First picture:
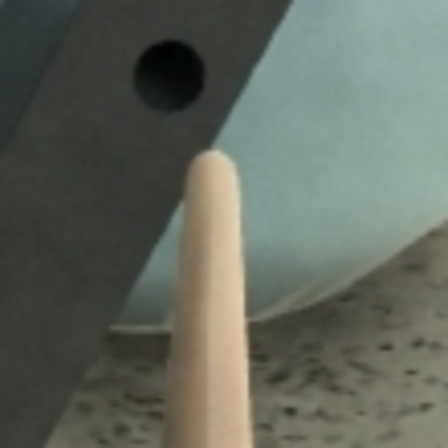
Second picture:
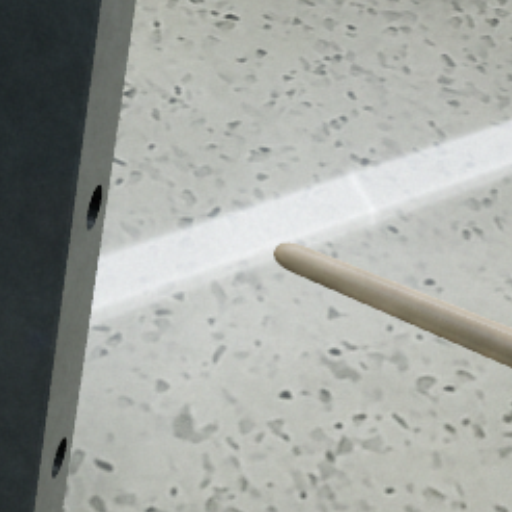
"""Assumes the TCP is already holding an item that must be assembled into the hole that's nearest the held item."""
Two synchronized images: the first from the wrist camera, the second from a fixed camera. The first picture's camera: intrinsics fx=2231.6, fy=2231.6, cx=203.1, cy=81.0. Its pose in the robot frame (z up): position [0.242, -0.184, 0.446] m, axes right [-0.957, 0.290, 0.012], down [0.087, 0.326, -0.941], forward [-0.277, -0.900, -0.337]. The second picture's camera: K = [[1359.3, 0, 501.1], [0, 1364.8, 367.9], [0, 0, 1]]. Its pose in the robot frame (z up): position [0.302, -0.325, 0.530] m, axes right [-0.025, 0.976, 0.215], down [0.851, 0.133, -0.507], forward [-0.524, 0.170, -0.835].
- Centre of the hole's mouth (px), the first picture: [169, 76]
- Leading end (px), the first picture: [212, 166]
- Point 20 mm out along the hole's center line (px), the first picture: [203, 167]
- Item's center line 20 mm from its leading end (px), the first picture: [209, 282]
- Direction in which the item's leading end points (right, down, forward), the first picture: [0.01, -0.33, 0.94]
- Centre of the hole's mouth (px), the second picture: [94, 207]
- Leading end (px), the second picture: [275, 250]
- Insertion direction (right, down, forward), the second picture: [-0.96, -0.26, -0.09]
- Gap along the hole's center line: 23.6 mm
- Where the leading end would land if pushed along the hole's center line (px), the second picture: [94, 199]
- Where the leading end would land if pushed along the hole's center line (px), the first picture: [170, 59]
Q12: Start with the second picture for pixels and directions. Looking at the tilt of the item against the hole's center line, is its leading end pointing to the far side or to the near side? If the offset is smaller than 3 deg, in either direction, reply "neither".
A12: Far side
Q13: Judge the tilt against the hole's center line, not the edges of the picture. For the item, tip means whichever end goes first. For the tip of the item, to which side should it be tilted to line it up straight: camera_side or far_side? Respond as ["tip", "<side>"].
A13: ["tip", "camera_side"]
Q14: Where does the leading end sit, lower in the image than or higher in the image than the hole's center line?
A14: Higher
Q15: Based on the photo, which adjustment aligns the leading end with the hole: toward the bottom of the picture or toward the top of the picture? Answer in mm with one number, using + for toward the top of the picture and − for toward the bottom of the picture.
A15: -0.9
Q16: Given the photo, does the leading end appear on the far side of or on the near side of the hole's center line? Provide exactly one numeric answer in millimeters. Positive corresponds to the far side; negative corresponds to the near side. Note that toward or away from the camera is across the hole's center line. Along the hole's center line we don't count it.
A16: -1.2
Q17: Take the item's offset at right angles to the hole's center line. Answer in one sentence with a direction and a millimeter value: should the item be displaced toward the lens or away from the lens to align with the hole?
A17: It should be displaced 1.2 mm away from the lens.
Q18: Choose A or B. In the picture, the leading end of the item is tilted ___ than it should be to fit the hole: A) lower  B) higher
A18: B
